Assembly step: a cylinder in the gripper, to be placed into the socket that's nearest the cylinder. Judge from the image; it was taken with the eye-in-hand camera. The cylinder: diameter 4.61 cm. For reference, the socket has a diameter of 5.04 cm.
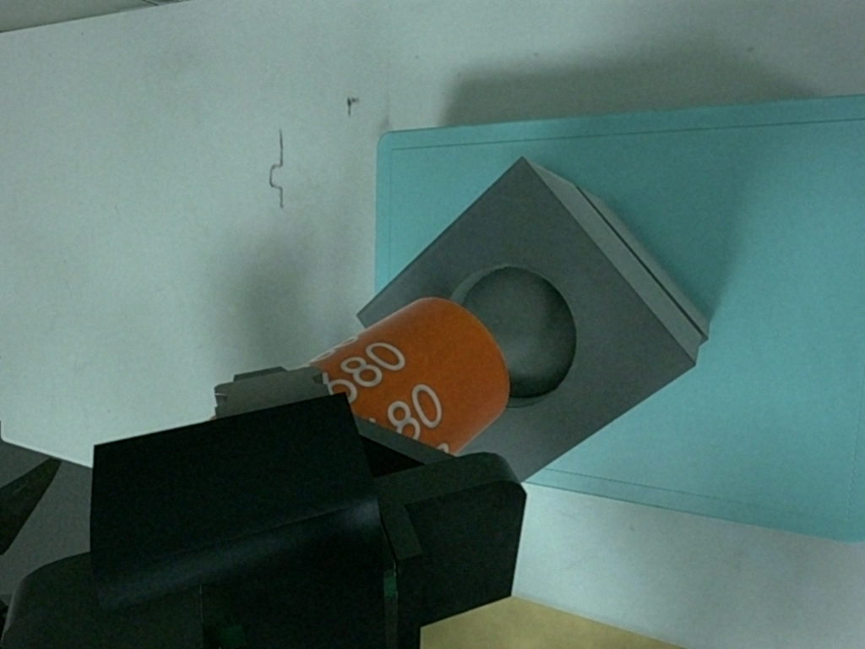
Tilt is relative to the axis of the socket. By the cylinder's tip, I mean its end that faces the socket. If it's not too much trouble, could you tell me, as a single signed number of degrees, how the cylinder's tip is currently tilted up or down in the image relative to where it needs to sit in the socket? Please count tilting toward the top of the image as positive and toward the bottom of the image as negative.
+11.7°
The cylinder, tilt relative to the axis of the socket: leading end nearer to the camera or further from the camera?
nearer
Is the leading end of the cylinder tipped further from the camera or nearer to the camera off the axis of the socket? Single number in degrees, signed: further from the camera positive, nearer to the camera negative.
-24.2
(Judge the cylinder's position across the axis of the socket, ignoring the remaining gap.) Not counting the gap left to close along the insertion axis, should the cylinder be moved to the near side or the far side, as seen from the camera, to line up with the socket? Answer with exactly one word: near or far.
near
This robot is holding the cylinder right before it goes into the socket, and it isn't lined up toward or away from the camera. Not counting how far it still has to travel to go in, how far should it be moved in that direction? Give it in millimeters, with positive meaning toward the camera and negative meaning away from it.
+10.6 mm
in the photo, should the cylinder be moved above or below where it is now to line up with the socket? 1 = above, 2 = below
1
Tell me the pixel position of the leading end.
(451, 362)
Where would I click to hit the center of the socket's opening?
(505, 337)
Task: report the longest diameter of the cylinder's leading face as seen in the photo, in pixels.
142 px
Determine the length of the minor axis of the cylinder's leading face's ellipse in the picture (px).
91 px
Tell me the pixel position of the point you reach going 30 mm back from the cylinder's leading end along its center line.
(386, 407)
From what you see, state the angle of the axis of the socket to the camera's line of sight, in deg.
19.4 degrees
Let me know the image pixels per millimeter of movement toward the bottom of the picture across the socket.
2.8
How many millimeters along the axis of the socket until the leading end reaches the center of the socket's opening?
27.6 mm
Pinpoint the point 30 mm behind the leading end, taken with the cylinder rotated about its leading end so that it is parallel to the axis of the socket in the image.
(408, 378)
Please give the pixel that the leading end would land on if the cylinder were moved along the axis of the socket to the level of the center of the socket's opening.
(481, 351)
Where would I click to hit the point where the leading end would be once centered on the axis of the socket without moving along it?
(477, 346)
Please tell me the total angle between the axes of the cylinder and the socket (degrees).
26.7 degrees
